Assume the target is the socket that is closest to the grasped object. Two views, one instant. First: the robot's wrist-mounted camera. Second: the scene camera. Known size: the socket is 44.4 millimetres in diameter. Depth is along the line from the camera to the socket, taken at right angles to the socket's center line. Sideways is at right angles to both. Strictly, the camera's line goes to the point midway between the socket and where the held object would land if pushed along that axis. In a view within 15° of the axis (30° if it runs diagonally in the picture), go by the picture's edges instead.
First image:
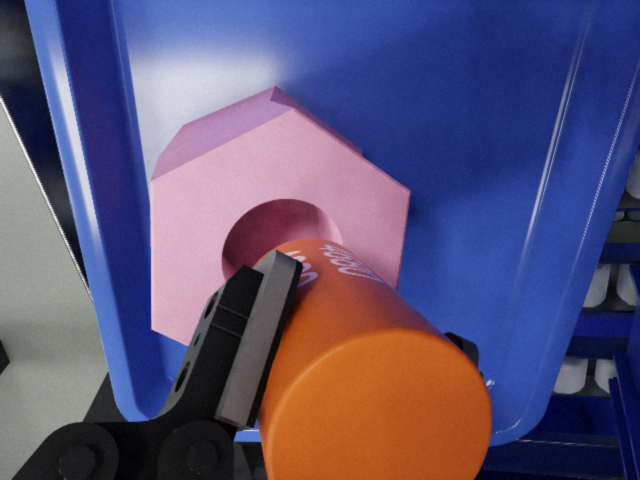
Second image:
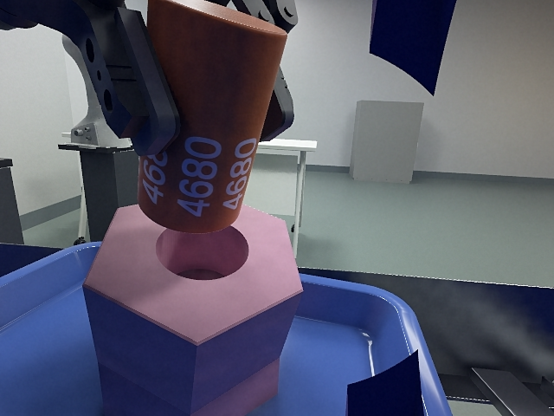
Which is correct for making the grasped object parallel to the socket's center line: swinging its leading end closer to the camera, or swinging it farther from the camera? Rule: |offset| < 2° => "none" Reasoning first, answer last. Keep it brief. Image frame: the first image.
Leading end at [307, 304]
50 mm back along its center line: [348, 378]
If it were straight, that would be at [354, 393]
The difference has a component of 15.3 px closer to the camera
At about 3.6 px/mm, that's 15.3 / 3.6 = 4.2 mm
Its back end leans asin(4.2 / 50) = 5° that way, so its leading end points farther from the camera
Answer: Closer
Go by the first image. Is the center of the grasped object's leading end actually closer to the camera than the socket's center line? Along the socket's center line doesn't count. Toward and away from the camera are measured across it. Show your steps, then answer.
The first image: leading end at [307, 304], socket at [284, 259]
The second image: leading end at [191, 202], socket at [203, 245]
Let g be the gap along the axis, d the offset away from the first image's camera, and s the offset to the right in the first image
s ≈ -0.2 mm
In the first image it looks 16.2 mm out along the axis: 0.37 g + 0.93 d = 16.2
In the second image it looks 18.8 mm out along the axis: 0.75 g - 0.01 d - 0.67 s = 18.8
Solving: g = 25.0 mm, d = 7.5 mm
Answer: No
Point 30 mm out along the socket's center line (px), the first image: [301, 291]
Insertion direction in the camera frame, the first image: [-0.24, -0.30, 0.92]
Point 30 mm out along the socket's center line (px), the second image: [208, 194]
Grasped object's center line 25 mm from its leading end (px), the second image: [199, 151]
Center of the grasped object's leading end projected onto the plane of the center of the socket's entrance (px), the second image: [188, 244]
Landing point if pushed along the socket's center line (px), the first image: [292, 275]
